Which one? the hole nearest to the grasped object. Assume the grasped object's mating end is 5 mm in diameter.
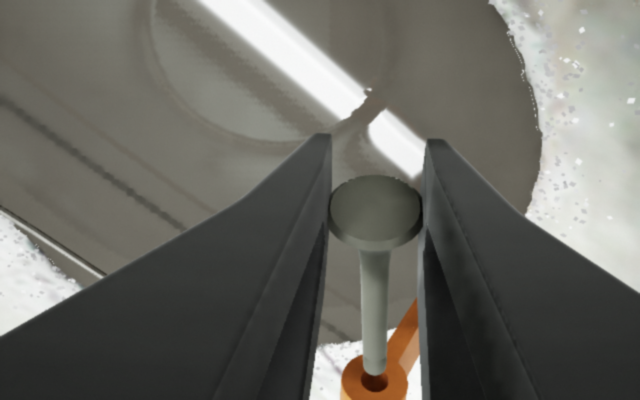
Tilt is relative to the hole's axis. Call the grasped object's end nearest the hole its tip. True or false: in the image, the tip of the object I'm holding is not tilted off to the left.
True
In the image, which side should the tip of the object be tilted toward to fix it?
Left
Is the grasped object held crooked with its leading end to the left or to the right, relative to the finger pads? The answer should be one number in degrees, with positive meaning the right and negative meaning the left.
3
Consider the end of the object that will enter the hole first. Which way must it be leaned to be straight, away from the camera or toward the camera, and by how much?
Toward the camera, 7°
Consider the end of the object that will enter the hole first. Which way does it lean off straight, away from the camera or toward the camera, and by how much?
Away from the camera, 7°
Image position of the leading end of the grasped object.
(374, 365)
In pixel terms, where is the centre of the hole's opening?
(374, 380)
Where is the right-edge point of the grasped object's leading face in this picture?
(386, 366)
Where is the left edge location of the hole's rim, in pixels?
(360, 378)
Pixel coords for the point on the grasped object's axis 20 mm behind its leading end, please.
(374, 312)
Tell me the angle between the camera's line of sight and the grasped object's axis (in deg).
29°
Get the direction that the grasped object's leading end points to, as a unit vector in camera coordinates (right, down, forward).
[0.06, 0.67, 0.74]
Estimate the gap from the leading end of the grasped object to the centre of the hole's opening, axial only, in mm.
6.0 mm
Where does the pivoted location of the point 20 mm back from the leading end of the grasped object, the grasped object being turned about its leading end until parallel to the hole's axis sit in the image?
(382, 302)
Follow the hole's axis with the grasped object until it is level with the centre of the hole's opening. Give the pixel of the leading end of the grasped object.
(372, 381)
